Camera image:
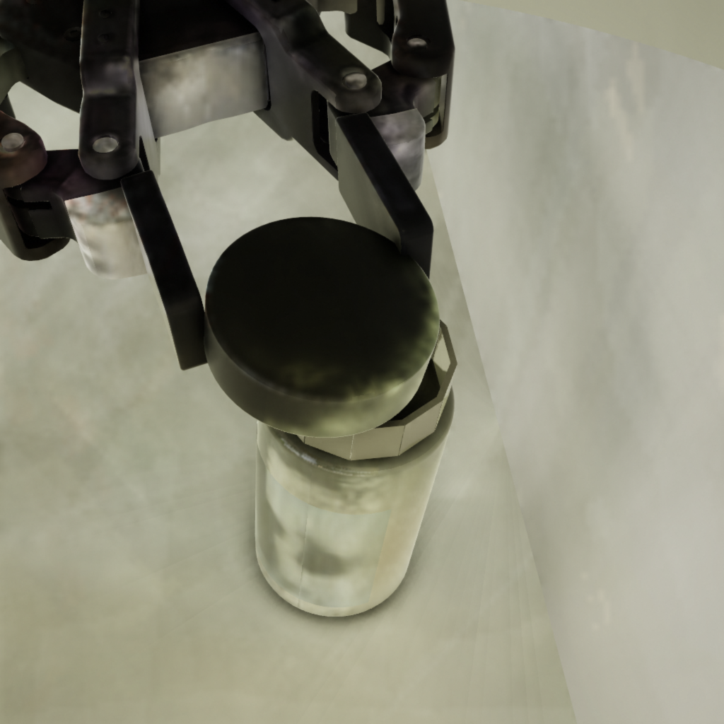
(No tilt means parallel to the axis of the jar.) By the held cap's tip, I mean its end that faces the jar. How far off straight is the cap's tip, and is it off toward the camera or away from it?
2°, away from the camera
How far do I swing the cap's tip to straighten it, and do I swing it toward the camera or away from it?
2°, toward the camera
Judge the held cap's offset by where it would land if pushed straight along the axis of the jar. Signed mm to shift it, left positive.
-9.8 mm
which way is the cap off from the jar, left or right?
left
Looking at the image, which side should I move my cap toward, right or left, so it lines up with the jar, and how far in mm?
Right, 9.8 mm
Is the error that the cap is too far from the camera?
No
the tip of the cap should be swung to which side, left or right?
right
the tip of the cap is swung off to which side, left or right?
left
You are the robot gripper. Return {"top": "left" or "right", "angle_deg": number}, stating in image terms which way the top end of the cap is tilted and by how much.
{"top": "right", "angle_deg": 4}
